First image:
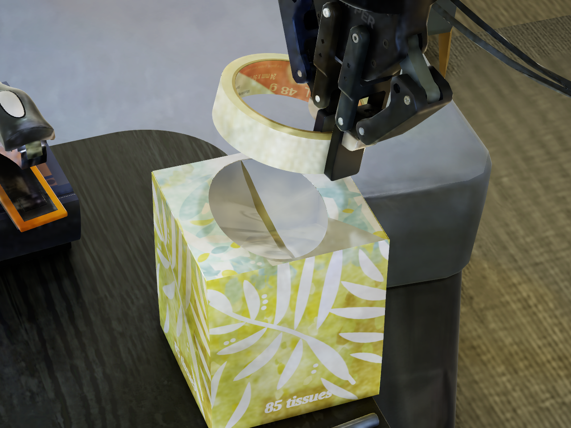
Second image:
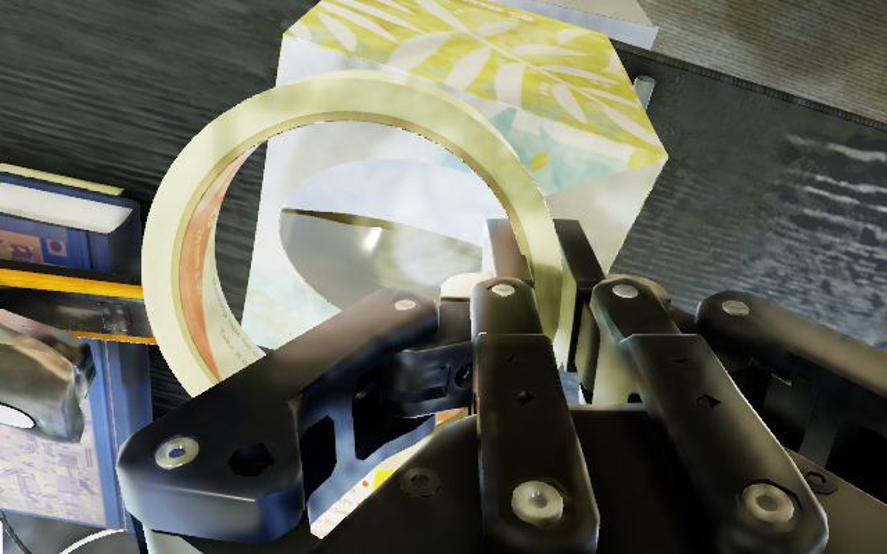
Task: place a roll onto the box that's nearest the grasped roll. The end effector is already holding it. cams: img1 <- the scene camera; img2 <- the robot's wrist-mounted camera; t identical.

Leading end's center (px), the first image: (288, 129)
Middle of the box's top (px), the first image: (267, 204)
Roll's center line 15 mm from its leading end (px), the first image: (294, 108)
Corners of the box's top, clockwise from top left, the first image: (152, 169), (323, 134), (389, 240), (205, 282)
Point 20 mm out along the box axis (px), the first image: (267, 177)
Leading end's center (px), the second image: (364, 259)
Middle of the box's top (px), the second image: (427, 260)
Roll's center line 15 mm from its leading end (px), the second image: (357, 280)
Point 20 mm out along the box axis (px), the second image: (420, 296)
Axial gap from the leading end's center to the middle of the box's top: 38 mm
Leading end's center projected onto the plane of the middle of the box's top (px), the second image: (386, 191)
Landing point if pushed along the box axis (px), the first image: (288, 180)
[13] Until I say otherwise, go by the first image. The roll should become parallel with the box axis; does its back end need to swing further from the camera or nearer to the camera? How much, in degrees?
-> Nearer, 4 degrees
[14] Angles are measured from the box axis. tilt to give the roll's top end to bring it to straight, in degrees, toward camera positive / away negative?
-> +4°
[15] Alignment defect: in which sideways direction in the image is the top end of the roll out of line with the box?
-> Right
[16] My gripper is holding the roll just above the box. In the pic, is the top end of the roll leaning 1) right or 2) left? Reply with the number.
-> 1
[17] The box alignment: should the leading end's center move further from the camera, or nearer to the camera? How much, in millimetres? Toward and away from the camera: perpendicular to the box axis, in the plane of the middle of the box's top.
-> Nearer, 24 mm
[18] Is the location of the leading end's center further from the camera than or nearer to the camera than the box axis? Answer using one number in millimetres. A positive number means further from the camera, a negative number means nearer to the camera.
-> 24
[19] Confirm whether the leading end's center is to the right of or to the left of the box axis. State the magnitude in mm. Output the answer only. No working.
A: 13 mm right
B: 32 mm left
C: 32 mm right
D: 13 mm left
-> A
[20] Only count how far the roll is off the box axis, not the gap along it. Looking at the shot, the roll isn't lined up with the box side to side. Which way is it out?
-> Right
